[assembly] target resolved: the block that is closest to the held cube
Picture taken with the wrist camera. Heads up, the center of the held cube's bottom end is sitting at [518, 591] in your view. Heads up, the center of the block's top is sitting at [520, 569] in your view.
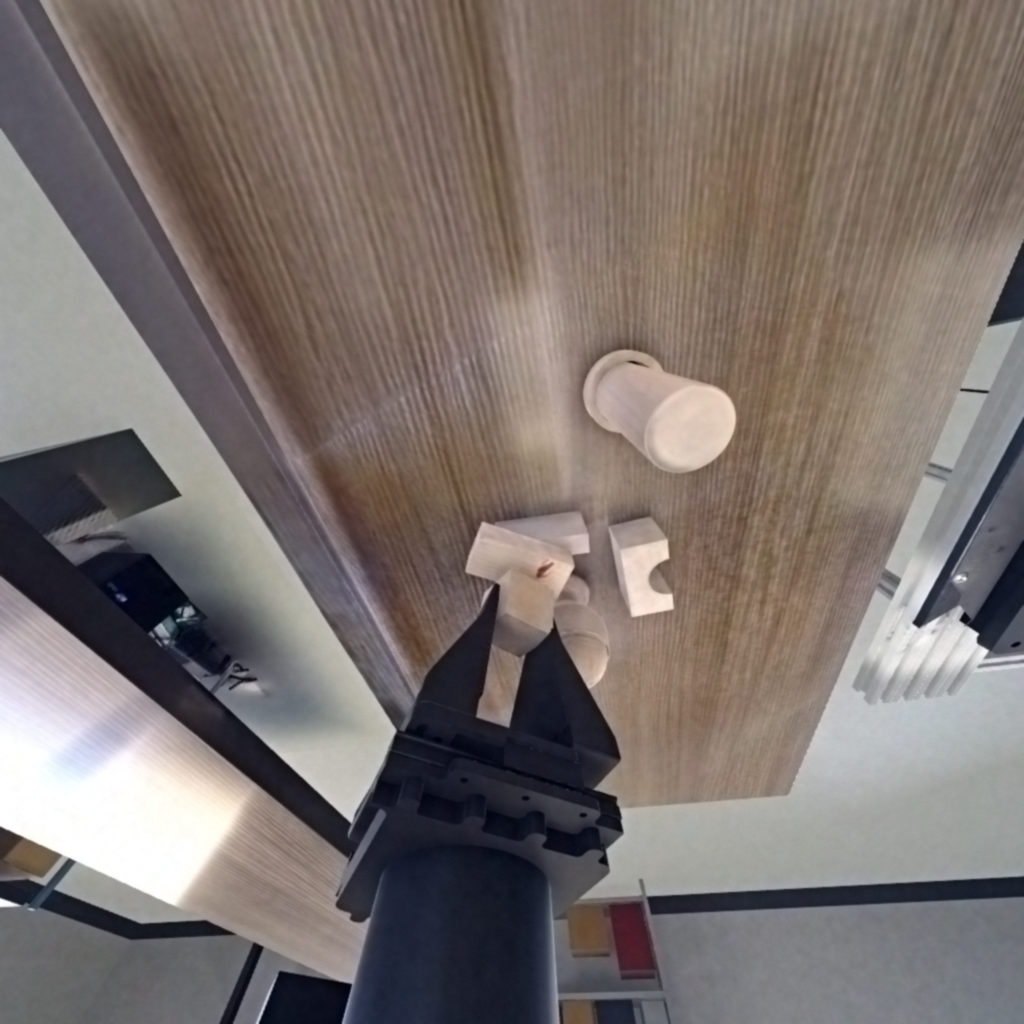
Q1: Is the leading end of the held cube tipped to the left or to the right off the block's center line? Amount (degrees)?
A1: right, 7.1 deg
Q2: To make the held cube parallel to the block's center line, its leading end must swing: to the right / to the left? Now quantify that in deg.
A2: left, 7.1 deg
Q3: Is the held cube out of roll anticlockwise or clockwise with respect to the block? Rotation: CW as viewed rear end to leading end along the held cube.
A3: clockwise
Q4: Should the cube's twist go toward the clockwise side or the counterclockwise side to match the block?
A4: counterclockwise
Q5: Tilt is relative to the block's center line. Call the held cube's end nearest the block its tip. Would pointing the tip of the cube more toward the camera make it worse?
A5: Yes
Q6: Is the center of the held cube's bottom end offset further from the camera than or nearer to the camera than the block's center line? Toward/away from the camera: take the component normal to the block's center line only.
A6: further
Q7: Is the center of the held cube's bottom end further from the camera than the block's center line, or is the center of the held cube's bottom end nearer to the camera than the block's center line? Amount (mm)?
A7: further, 9.3 mm
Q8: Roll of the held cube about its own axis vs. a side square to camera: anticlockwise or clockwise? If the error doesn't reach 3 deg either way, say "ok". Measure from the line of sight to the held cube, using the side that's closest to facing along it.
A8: clockwise
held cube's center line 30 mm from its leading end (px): [511, 635]
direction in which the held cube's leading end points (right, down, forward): [0.13, -0.57, 0.81]
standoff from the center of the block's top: 8.5 mm
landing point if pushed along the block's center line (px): [518, 581]
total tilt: 9.5 deg
